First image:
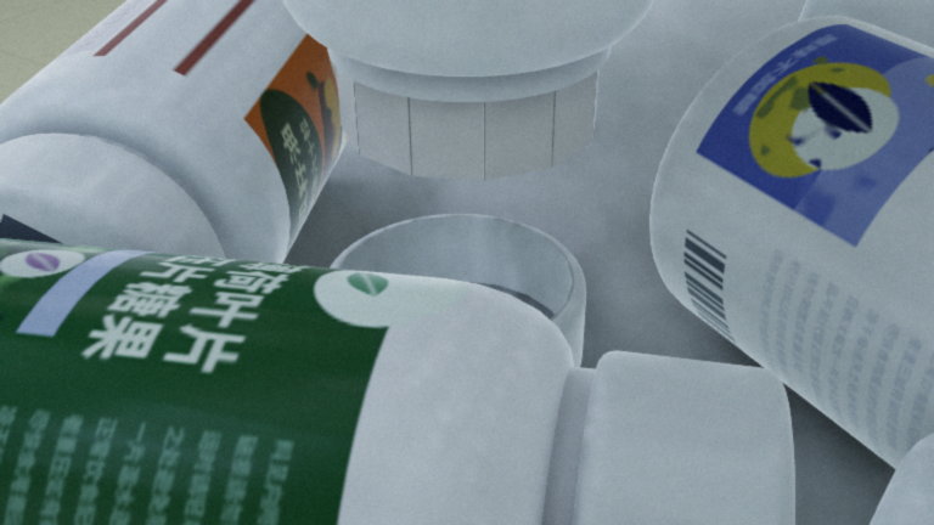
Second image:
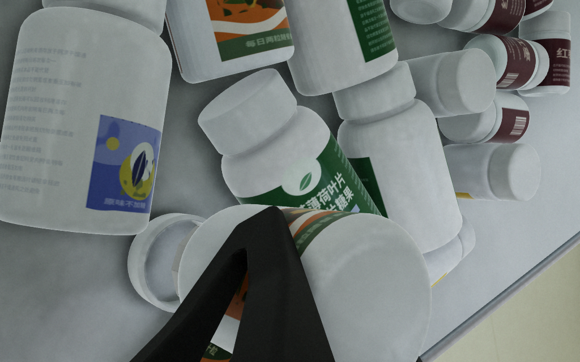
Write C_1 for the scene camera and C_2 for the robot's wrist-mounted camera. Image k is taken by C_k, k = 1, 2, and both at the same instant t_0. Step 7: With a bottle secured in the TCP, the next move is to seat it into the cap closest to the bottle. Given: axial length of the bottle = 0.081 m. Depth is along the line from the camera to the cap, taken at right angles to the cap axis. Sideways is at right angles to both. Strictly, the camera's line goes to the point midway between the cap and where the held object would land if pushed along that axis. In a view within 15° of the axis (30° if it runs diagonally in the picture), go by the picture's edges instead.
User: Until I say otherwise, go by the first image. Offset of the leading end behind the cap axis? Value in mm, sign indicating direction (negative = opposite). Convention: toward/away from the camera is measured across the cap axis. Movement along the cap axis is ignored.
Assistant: -2
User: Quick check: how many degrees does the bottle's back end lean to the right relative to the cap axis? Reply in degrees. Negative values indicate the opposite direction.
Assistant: 1
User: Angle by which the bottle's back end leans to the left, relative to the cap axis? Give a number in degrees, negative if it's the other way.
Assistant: -1
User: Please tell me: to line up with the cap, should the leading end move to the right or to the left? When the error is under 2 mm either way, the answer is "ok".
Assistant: left
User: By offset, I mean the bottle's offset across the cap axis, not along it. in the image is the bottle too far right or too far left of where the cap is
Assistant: too far right
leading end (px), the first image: (469, 118)
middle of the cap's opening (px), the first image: (452, 278)
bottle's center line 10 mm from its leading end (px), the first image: (469, 47)
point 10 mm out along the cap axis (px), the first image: (449, 220)
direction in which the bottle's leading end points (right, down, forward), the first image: [0.01, 0.83, 0.56]
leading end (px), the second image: (215, 266)
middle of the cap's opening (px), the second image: (187, 264)
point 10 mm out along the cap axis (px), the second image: (198, 268)
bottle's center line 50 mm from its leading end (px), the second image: (298, 290)
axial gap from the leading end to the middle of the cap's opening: 27 mm
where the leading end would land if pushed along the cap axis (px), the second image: (183, 256)
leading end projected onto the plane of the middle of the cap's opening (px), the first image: (475, 283)
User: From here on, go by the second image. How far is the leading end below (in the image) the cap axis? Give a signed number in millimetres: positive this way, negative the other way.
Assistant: -2
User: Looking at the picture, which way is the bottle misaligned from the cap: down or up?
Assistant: Up
